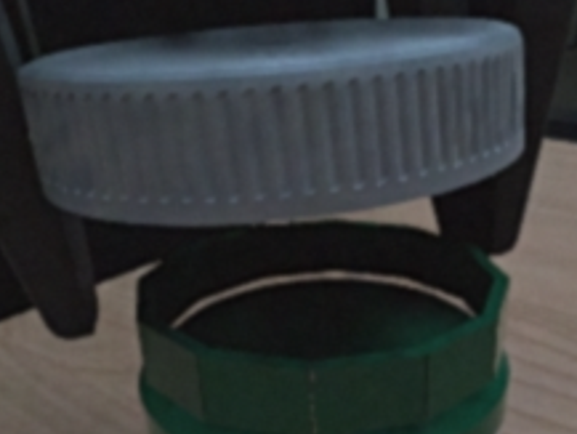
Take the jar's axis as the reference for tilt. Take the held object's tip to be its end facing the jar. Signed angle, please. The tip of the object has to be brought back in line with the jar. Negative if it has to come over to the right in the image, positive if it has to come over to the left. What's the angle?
4°
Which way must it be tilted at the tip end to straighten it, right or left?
left
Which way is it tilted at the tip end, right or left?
right
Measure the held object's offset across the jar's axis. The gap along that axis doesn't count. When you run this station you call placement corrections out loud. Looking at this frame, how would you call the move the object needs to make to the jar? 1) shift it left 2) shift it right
2
